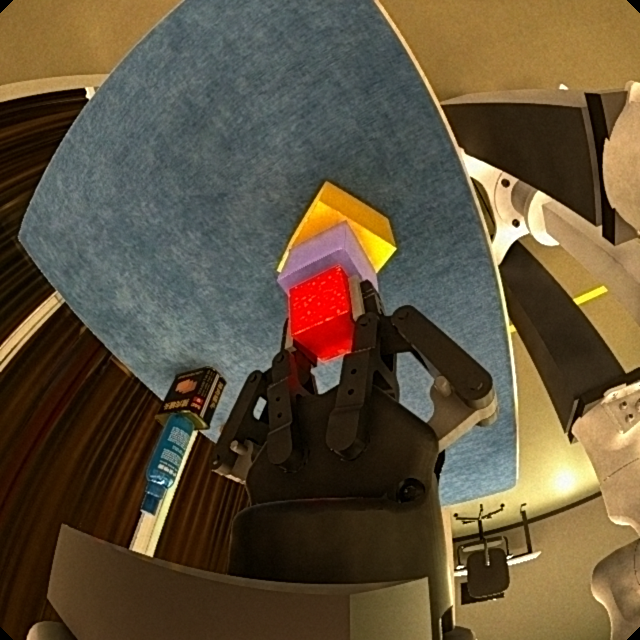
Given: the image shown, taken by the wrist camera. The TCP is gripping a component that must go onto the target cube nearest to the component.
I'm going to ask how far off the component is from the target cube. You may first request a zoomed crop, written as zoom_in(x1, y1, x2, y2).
zoom_in(260, 210, 450, 400)
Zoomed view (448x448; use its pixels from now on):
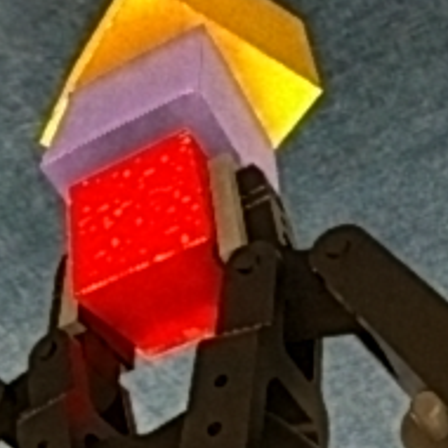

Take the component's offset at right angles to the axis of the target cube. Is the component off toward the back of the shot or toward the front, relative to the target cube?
Toward the front

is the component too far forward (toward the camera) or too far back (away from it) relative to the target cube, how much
too far forward, 5.2 mm

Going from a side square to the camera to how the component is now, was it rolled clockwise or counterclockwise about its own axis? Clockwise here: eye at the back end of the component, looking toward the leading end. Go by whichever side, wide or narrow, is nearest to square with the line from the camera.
counterclockwise

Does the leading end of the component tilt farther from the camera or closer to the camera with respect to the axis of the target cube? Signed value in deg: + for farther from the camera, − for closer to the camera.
-12

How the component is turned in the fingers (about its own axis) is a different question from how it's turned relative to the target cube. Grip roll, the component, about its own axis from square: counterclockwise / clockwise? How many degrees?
clockwise, 2 deg

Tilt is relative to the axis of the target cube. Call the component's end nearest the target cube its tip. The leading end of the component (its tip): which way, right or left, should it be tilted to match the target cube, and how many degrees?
Right, 12°

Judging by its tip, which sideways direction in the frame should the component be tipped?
Right
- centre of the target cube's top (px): (162,198)
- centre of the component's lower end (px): (159,196)
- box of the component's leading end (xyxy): [66, 127, 245, 255]
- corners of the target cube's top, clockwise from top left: (37,166), (198,85), (284,231), (132,291)
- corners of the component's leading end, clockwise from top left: (66,186), (187,127), (245,207), (136,255)
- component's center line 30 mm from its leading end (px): (173,289)
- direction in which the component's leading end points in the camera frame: [-0.09, -0.78, 0.62]
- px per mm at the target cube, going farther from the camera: 3.0
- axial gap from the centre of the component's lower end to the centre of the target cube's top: 7.3 mm
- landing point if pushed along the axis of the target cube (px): (161,182)
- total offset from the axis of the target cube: 5.3 mm
